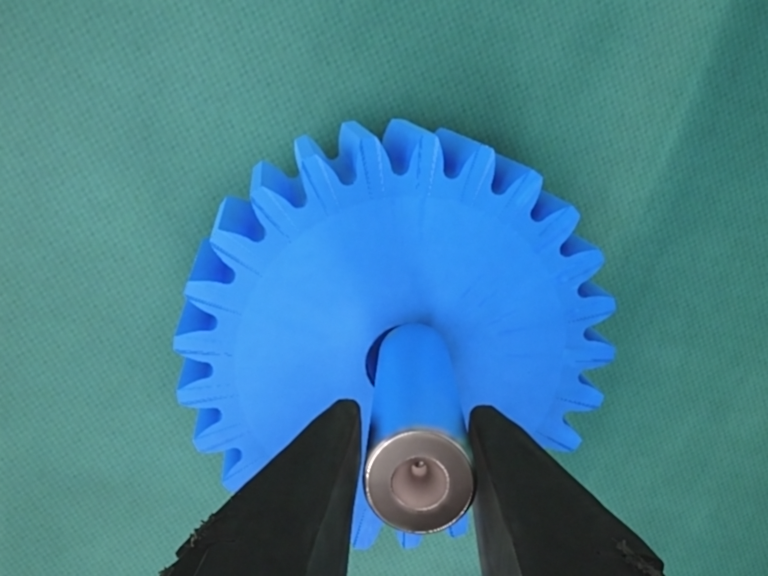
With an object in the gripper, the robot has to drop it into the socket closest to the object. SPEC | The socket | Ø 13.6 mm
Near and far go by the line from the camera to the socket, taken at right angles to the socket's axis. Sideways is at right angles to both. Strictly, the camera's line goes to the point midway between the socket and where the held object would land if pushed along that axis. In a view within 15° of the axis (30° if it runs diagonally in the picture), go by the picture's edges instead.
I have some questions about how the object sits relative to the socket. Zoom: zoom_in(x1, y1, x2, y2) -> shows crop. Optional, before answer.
zoom_in(270, 180, 630, 540)
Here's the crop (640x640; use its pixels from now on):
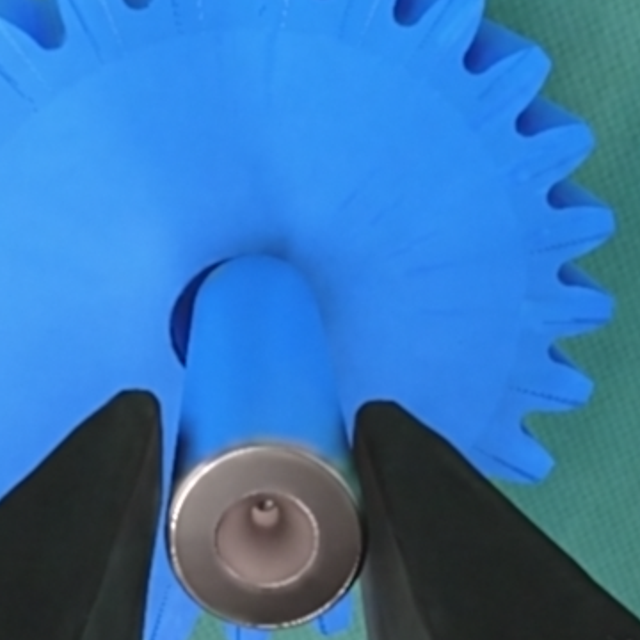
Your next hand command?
Swing the object's tail end 6° right and 12° to the far side, pivoting on its leading end. Move the object 1.7 mm left and 2.7 mm to the far side. Then guide it straight in.
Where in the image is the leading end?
(255, 314)
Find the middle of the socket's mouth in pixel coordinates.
(241, 324)
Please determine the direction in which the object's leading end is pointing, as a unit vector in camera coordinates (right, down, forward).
[0.03, -0.17, 0.99]
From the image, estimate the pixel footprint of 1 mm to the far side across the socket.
8.9
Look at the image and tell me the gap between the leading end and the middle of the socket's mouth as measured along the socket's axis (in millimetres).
4.9
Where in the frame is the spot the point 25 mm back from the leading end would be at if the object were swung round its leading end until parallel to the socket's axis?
(317, 440)
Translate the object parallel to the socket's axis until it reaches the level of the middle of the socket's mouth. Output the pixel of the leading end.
(246, 294)
